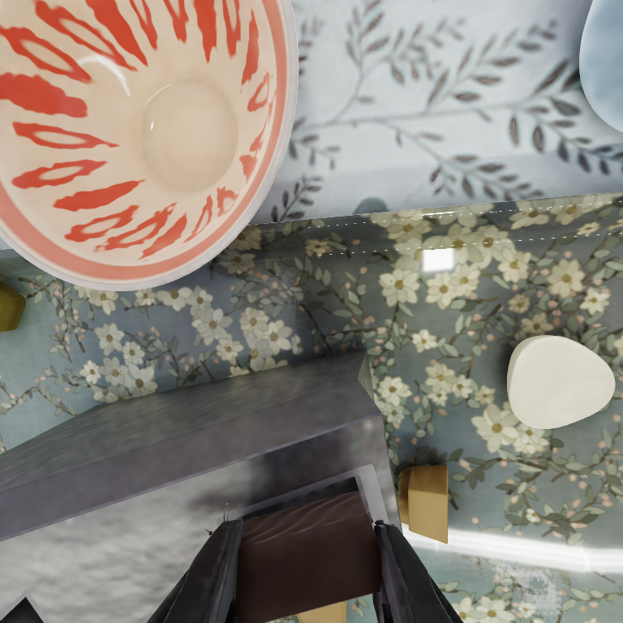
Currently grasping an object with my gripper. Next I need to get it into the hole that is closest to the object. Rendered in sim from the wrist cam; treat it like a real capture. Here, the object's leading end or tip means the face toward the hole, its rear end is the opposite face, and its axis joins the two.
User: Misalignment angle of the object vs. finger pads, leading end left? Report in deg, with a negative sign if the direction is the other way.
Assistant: -1
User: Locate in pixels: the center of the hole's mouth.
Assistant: [305, 521]
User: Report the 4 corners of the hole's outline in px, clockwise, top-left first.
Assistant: [230, 519], [362, 473], [373, 523], [249, 569]
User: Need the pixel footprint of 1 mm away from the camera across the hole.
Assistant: 2.7
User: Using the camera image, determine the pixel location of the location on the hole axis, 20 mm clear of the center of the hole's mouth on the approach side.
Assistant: [323, 589]
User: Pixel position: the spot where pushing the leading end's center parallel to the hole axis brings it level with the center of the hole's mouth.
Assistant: [304, 516]
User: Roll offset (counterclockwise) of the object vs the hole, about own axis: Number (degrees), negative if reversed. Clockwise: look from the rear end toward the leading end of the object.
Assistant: -2
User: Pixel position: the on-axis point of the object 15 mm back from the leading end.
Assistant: [307, 558]
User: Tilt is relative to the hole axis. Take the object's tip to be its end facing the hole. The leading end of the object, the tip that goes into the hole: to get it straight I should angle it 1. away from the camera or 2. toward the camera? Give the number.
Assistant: 2
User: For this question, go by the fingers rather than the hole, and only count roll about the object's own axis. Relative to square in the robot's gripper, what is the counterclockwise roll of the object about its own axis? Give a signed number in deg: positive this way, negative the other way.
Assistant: +16
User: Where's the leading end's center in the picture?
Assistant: [308, 531]
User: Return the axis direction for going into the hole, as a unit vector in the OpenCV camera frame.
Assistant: [-0.22, -0.29, 0.93]
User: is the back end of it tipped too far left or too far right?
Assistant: left
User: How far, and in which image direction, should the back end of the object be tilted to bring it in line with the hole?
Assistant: 6° to the right
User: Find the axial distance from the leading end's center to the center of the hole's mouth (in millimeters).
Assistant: 5.2
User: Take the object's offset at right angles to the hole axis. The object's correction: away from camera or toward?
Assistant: Away from the camera.
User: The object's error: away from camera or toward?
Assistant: Toward the camera.
